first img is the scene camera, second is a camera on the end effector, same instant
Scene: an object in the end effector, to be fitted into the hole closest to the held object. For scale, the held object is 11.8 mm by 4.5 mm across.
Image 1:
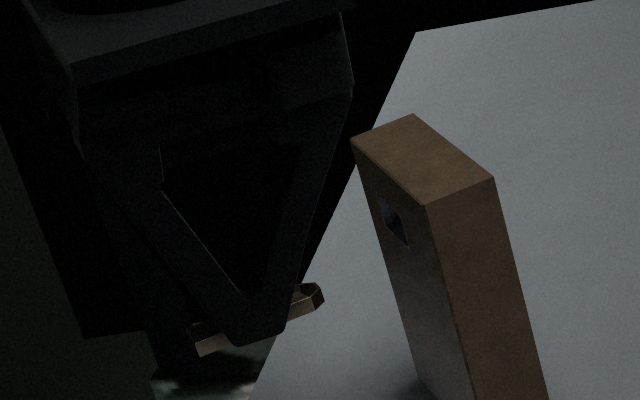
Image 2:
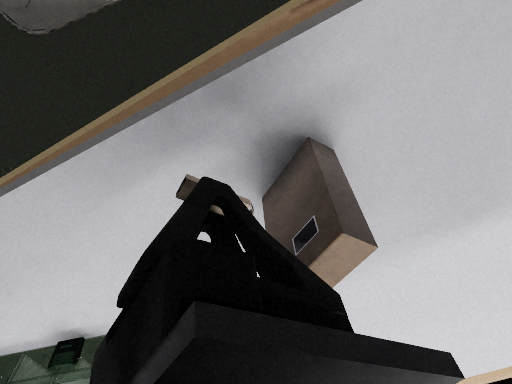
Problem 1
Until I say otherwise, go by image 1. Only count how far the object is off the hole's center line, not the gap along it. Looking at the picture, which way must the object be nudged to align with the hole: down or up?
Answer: Up
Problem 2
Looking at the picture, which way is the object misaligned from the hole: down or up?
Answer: Down
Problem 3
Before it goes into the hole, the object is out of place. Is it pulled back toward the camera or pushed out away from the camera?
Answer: Pulled back
